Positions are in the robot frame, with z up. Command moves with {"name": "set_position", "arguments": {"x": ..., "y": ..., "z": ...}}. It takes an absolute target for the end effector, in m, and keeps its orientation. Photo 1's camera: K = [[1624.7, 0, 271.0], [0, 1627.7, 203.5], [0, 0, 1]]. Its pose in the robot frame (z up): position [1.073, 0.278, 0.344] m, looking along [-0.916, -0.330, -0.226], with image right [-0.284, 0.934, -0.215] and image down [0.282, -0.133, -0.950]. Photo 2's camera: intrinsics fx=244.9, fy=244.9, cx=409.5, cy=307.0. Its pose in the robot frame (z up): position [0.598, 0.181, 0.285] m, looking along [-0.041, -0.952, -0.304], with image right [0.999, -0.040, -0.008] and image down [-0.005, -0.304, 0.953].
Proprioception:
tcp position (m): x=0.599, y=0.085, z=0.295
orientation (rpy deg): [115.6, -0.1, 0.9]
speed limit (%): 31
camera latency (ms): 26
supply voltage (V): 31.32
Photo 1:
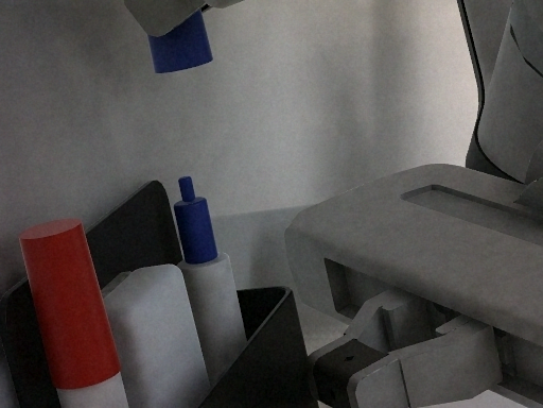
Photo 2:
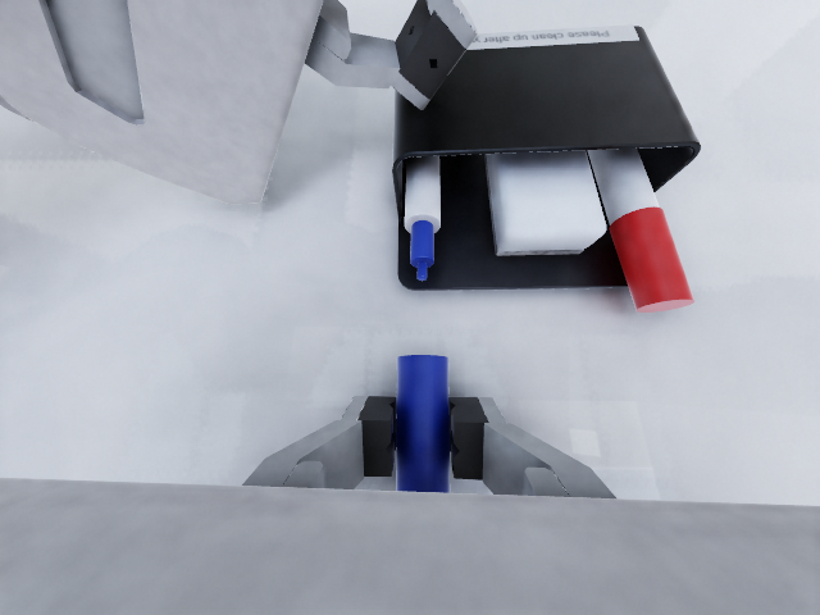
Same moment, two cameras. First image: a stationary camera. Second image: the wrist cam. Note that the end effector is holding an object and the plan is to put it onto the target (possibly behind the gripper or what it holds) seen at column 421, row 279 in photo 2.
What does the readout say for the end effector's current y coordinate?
0.085 m

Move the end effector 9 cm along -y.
{"name": "set_position", "arguments": {"x": 0.599, "y": -0.005, "z": 0.295}}
